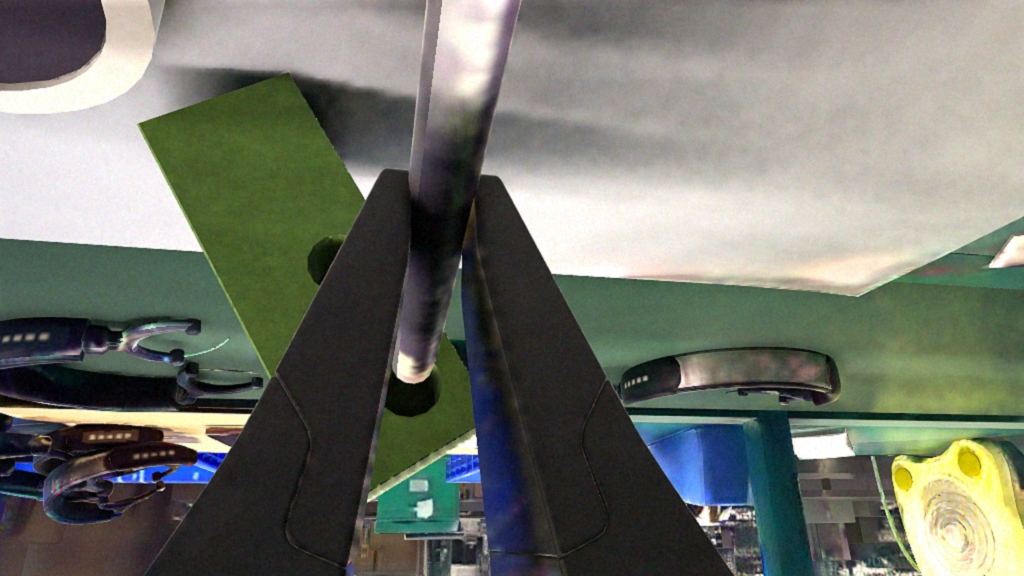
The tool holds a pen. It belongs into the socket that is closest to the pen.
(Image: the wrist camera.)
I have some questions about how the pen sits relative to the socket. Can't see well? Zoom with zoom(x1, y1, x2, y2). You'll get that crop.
zoom(310, 290, 480, 460)
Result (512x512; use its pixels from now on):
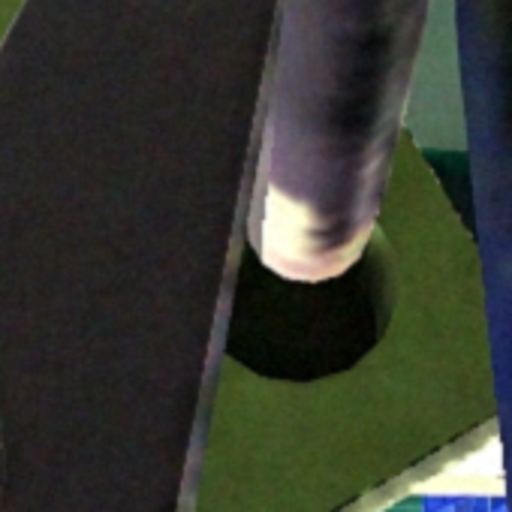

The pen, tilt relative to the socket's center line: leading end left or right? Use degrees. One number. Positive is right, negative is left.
0

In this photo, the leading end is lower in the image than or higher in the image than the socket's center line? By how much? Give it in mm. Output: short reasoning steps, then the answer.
Leading end at (308, 228), socket at (300, 283)
Gap along the axis ≈ 8.0 mm
Pushed straight in, it lands at (303, 252)
Its miss has a component of 31.2 px up in the image
Scale that way ≈ 12.06 px/mm
Offset = 31.2 / 12.06 = 2.6 mm
Answer: 2.6 mm higher

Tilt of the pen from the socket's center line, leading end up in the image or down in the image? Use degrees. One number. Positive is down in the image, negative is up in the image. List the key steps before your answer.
Leading end at (308, 228)
30 mm back along its center line: (335, 68)
If it were straight, that would be at (331, 112)
The difference has a component of 44.6 px up in the image
At about 14.82 px/mm, that's 44.6 / 14.82 = 3.0 mm
Its back end leans asin(3.0 / 30) = 6° that way, so its leading end points down in the image
Answer: 6

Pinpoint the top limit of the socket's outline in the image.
(306, 187)

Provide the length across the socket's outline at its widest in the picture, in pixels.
202

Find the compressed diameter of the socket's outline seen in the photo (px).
191

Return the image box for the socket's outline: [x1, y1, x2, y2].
[200, 188, 398, 382]

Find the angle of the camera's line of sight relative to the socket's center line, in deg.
13

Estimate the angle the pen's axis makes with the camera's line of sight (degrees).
20

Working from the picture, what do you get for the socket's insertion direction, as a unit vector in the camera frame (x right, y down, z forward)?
[-0.19, 0.36, 0.91]
